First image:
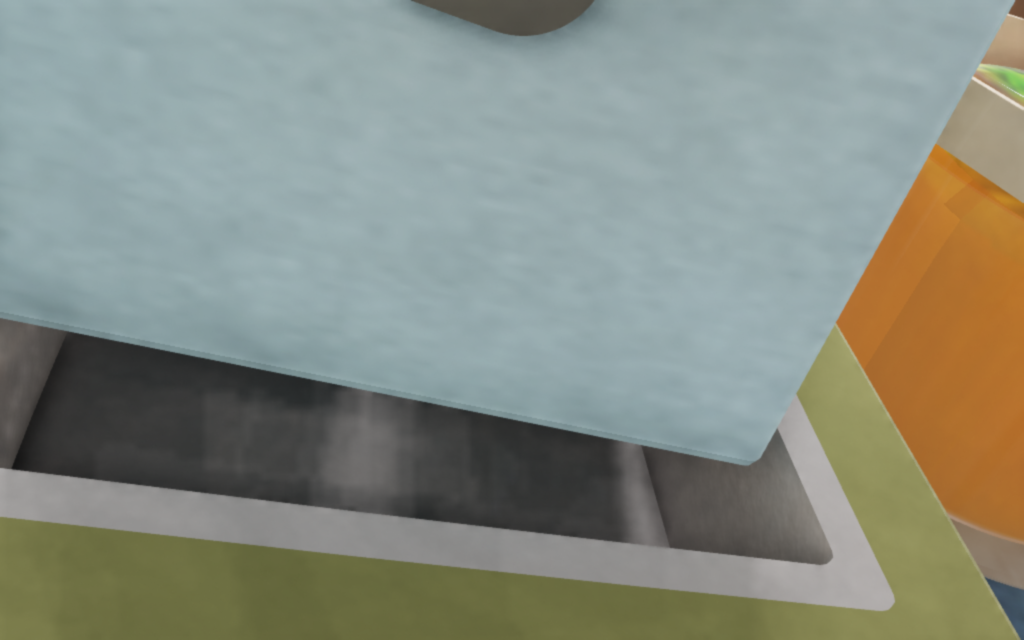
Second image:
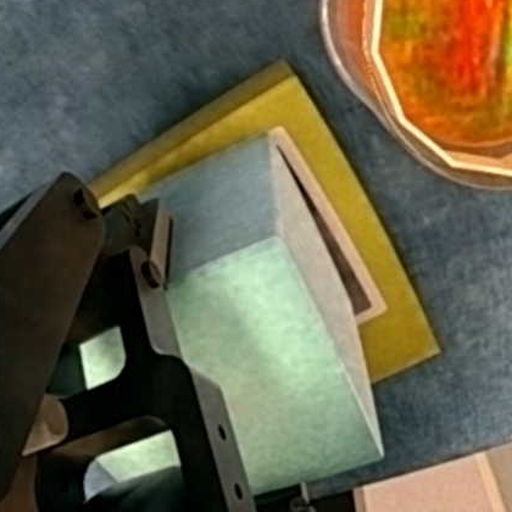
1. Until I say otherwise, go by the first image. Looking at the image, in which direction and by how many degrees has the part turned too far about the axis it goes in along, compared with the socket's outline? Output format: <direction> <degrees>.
clockwise 5
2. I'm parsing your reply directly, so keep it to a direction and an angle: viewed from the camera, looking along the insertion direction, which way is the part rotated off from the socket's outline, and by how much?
clockwise 5°
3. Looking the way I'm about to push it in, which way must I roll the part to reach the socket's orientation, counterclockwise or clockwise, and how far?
Counterclockwise, 5°.
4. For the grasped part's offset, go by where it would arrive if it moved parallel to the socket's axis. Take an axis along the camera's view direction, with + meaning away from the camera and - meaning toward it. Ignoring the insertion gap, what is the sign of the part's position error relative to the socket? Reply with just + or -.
+
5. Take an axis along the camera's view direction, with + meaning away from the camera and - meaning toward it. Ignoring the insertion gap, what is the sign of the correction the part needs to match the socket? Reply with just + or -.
-
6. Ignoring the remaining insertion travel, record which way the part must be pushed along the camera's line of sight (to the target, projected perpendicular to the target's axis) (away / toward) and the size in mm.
Toward, 9.9 mm
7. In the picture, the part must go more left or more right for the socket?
More right
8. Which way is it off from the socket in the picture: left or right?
Left
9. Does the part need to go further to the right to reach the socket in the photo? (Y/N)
Y
